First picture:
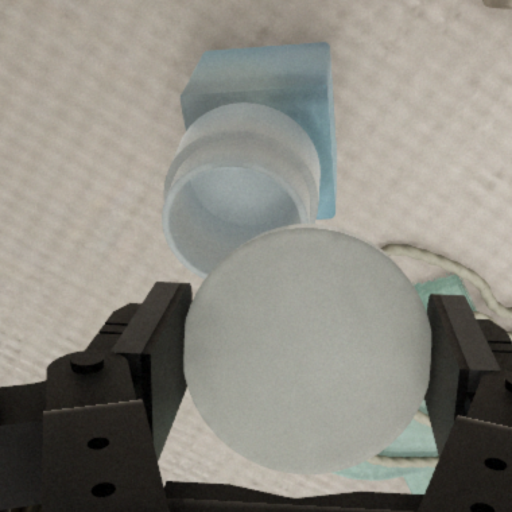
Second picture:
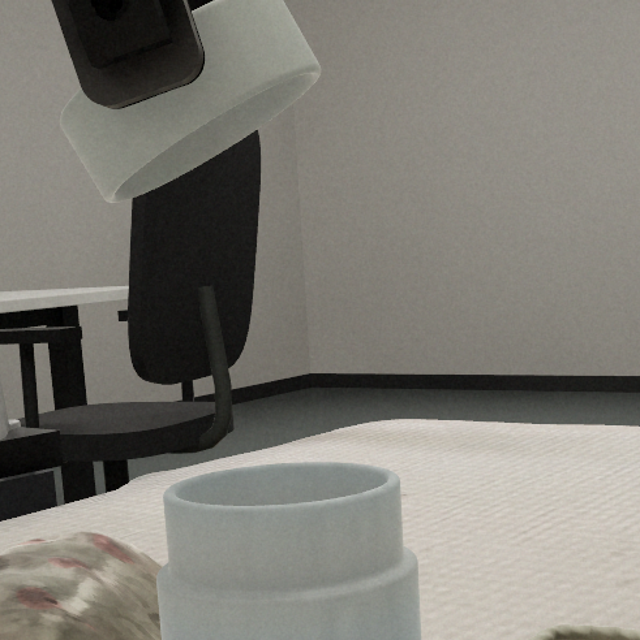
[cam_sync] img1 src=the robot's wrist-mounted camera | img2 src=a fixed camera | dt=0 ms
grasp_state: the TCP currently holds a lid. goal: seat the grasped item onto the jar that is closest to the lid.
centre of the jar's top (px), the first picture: (234, 227)
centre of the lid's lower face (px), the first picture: (308, 335)
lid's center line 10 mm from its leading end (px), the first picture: (307, 345)
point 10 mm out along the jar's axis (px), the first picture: (230, 244)
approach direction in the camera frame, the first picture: [0.05, -0.53, 0.84]
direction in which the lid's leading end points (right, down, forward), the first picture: [0.05, -0.09, 0.99]
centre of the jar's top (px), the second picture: (281, 482)
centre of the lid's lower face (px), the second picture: (214, 138)
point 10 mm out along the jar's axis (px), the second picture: (277, 430)
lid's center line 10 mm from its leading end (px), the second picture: (188, 94)
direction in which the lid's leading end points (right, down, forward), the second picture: [0.51, 0.85, 0.14]
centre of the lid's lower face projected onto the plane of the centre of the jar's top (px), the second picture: (239, 462)
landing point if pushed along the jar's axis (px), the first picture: (316, 197)
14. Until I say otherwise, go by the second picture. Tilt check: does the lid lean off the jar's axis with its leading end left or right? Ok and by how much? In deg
27 degrees right
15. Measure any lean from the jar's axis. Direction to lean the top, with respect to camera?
Toward the camera.
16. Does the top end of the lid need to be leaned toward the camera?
Yes
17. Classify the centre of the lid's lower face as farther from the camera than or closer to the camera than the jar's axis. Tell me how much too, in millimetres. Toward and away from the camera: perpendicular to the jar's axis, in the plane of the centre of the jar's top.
26.1 mm farther
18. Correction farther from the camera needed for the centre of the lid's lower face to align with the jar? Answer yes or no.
no
